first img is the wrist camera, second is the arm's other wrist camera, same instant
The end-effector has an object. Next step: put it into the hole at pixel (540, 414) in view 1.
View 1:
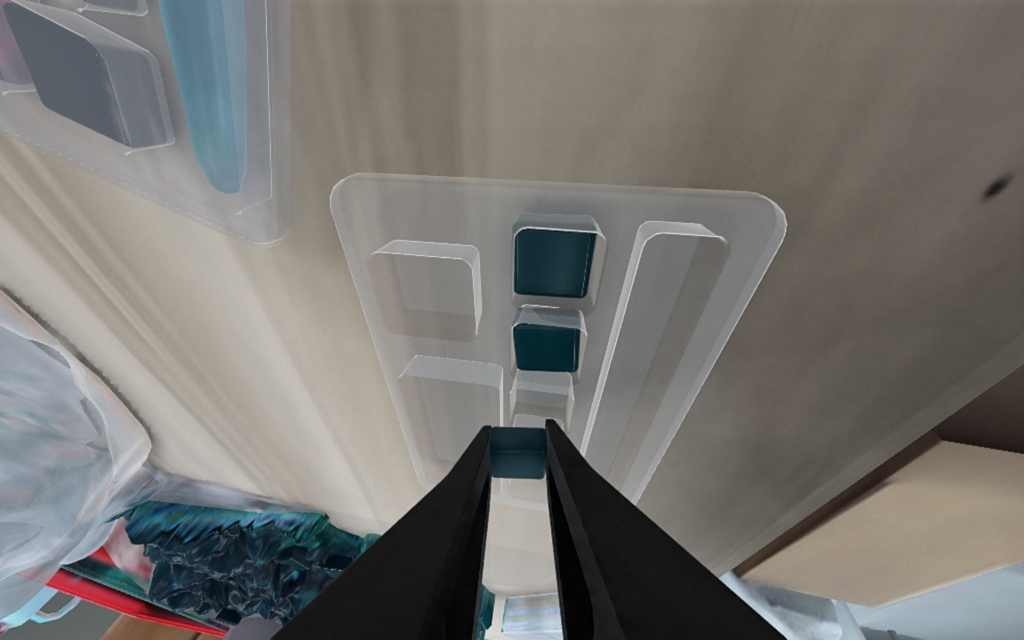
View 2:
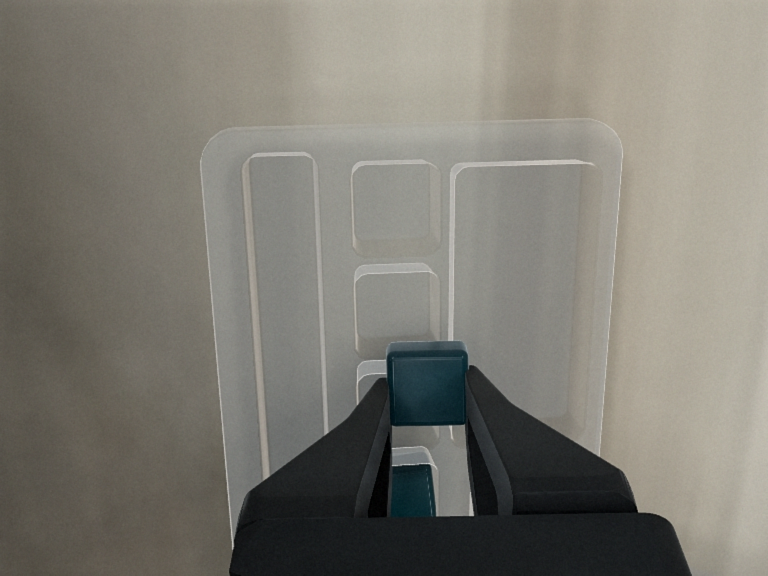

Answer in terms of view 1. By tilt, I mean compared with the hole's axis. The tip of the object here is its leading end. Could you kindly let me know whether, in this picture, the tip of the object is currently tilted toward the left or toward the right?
The tip is tilted toward the left.

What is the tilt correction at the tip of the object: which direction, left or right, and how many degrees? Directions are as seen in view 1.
Right, 7°

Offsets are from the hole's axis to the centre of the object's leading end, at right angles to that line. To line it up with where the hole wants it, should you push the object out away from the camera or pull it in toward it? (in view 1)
Pull in

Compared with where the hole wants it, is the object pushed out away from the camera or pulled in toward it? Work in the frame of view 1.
Pushed out

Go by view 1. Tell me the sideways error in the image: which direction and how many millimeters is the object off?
Left, 6.7 mm

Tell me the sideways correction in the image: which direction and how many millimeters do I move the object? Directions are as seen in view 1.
Right, 6.7 mm
